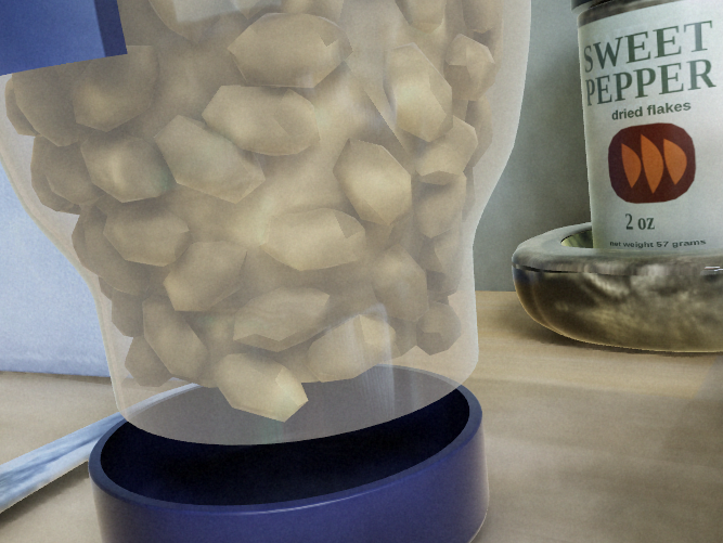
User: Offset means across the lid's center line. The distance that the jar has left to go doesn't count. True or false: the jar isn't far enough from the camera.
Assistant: False
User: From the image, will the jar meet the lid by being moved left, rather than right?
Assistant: Yes
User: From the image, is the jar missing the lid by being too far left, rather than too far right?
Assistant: No
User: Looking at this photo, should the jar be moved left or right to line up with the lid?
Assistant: It should be moved left.
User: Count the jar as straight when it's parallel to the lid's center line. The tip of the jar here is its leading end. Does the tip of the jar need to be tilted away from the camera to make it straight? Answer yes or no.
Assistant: no
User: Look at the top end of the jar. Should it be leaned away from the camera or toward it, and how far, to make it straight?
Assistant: Away from the camera, 3 degrees
